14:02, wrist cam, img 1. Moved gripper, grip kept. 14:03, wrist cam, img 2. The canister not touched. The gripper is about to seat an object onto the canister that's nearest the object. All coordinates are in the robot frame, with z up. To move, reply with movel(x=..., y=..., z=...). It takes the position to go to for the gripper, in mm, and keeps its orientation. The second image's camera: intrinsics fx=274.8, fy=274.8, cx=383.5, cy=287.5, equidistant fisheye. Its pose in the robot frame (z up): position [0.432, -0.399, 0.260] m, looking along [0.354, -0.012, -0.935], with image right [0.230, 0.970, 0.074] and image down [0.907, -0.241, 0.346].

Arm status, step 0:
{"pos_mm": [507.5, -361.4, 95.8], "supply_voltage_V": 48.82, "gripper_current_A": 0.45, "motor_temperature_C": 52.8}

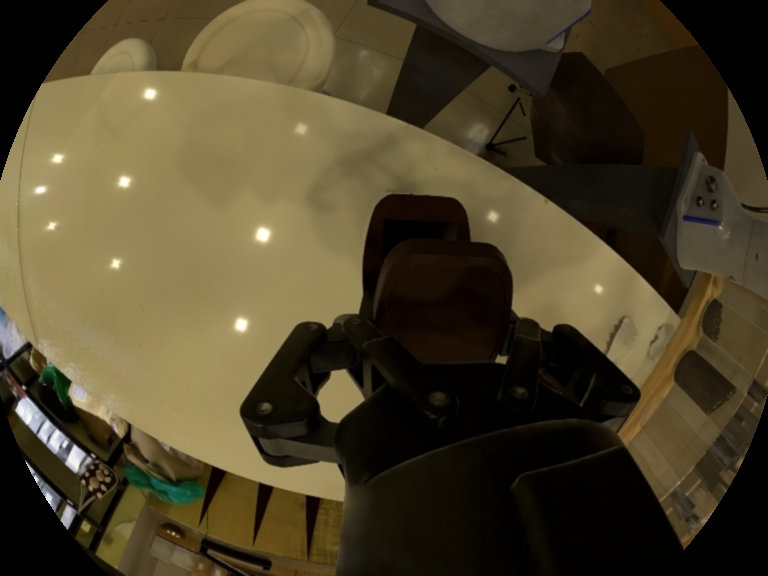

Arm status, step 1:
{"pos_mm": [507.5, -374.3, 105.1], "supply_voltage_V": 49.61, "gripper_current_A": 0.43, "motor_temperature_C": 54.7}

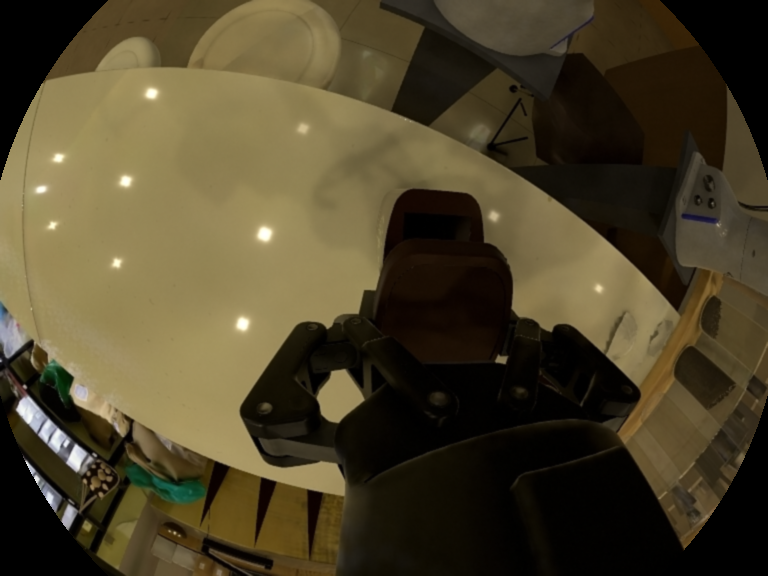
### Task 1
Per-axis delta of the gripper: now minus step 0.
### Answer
[0.0, -12.9, 9.3]
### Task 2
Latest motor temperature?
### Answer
54.7 C
